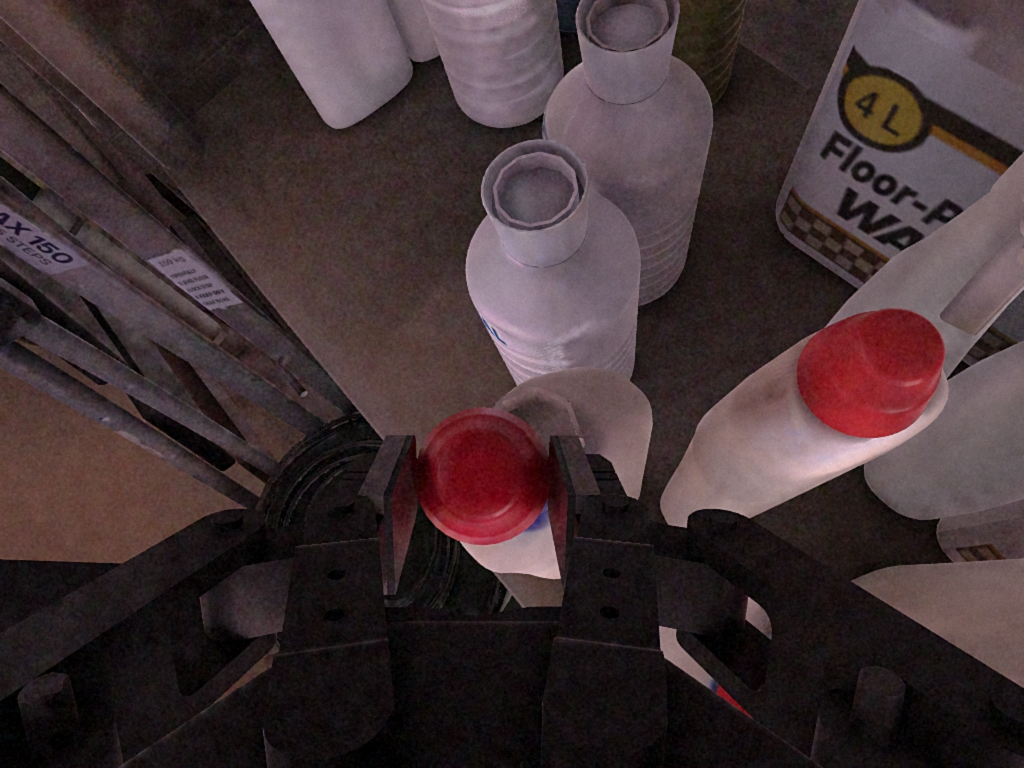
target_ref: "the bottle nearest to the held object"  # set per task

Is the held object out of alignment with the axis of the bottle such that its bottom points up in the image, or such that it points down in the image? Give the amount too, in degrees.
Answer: Up, 9°
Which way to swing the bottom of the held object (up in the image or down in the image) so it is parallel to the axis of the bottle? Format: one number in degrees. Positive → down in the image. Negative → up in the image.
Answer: 9
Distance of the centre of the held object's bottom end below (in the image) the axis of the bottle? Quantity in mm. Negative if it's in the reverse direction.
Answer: 13.5
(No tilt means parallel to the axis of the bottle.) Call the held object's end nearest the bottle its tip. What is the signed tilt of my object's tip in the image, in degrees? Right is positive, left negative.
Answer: -10°
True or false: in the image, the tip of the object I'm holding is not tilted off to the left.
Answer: False
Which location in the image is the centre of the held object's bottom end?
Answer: [483, 475]
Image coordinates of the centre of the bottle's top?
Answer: [530, 433]
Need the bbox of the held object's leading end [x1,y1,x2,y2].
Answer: [415, 407, 550, 544]
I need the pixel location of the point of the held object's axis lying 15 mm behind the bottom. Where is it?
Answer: [481, 475]
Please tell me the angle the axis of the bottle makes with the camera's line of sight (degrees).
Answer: 15°
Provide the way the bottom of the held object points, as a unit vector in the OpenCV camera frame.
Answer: [-0.01, 0.14, 0.99]
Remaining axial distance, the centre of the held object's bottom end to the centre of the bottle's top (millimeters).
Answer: Can't tell exactly from nearly end-on: about 4 to 23 mm. A look from the side would help.
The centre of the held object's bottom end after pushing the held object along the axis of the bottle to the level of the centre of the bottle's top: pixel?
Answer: [492, 482]
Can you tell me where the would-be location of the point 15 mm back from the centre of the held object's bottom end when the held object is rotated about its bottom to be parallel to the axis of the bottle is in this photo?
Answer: [470, 465]
